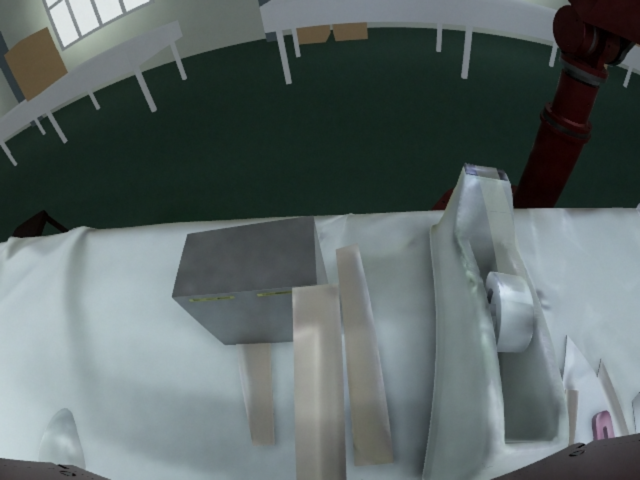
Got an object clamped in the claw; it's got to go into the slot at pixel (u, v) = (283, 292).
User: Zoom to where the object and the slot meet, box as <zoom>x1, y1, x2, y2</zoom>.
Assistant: <zoom>200, 220, 460, 480</zoom>
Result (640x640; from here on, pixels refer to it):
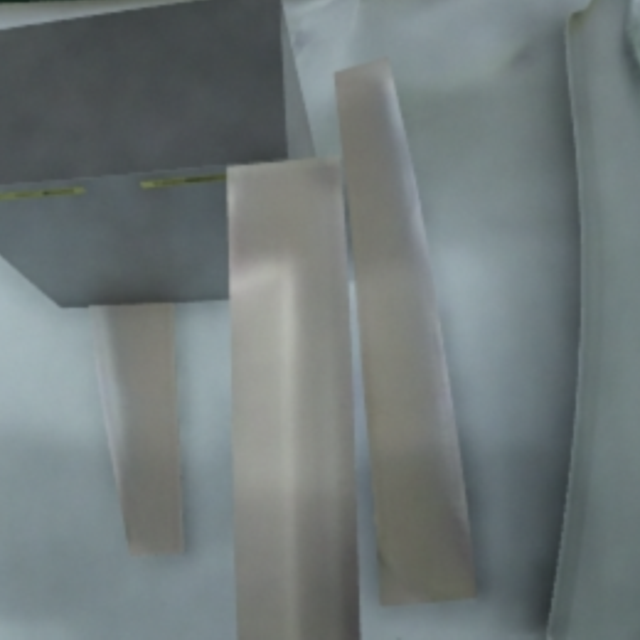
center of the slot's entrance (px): (205, 178)
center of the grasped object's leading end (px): (283, 159)
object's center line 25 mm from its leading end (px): (288, 269)
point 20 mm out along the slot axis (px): (204, 257)
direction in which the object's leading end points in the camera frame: [-0.05, -0.84, 0.54]
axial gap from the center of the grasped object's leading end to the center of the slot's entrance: 2.9 mm
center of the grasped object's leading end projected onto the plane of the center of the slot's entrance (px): (282, 148)
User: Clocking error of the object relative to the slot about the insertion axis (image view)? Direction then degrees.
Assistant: CW 5 deg
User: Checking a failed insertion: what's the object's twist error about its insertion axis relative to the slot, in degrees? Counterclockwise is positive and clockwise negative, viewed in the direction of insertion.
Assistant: -5°
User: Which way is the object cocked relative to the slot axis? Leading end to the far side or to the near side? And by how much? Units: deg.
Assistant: 6° to the near side
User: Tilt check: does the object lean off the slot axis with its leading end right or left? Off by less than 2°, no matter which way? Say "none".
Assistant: none
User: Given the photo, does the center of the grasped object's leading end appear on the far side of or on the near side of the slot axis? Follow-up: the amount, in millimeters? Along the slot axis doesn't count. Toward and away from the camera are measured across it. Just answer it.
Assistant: 13.4 mm to the near side
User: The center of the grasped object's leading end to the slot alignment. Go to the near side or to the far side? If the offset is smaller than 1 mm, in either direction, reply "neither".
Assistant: far side
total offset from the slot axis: 22.2 mm
